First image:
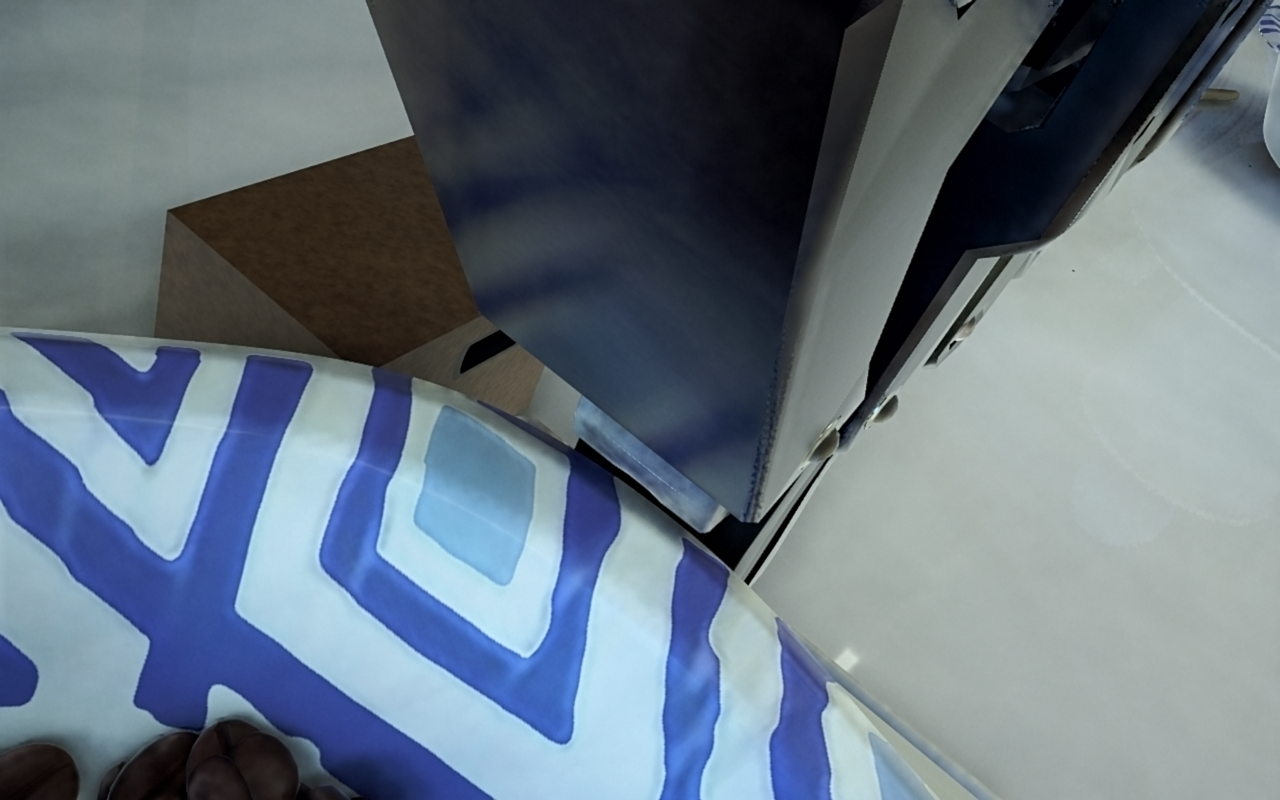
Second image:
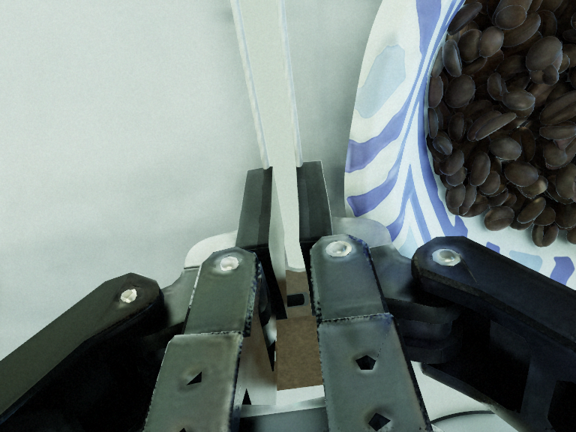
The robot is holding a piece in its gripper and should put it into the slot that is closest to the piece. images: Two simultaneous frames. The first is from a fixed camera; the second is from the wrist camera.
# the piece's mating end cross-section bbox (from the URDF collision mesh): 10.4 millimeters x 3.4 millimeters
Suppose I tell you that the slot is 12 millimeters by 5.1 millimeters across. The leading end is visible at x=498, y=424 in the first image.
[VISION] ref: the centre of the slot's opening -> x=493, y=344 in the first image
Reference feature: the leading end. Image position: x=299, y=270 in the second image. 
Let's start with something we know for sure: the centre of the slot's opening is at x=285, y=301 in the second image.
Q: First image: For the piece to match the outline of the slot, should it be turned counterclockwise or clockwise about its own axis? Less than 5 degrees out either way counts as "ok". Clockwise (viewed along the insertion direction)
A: Counterclockwise
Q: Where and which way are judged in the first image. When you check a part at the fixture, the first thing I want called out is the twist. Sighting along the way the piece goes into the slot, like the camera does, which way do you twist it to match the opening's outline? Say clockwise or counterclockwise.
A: counterclockwise
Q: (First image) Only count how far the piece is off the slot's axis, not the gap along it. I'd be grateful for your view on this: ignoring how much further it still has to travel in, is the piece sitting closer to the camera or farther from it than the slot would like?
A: closer
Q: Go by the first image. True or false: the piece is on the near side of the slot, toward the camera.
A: True
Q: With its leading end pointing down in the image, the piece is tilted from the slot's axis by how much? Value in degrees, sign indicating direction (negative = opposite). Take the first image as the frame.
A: -0.5
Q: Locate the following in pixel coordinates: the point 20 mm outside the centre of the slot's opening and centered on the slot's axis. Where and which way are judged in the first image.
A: x=611, y=440
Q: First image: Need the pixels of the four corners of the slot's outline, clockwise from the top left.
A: x=467, y=346, x=529, y=314, x=518, y=342, x=457, y=376
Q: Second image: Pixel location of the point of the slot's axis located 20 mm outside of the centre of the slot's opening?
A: x=274, y=250
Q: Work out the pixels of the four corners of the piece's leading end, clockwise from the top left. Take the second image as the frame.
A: x=284, y=267, x=316, y=267, x=315, y=273, x=283, y=273
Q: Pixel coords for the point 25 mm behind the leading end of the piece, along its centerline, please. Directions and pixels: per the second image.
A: x=288, y=201
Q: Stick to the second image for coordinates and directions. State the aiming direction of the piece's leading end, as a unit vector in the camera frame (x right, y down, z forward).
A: [0.13, 0.82, 0.55]
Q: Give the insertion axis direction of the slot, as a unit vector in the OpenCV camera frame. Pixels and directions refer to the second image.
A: [0.15, 0.82, 0.55]
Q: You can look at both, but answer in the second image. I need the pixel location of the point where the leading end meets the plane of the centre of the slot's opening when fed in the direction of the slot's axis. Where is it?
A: x=303, y=288
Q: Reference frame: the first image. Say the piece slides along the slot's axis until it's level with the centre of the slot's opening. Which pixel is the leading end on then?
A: x=454, y=387
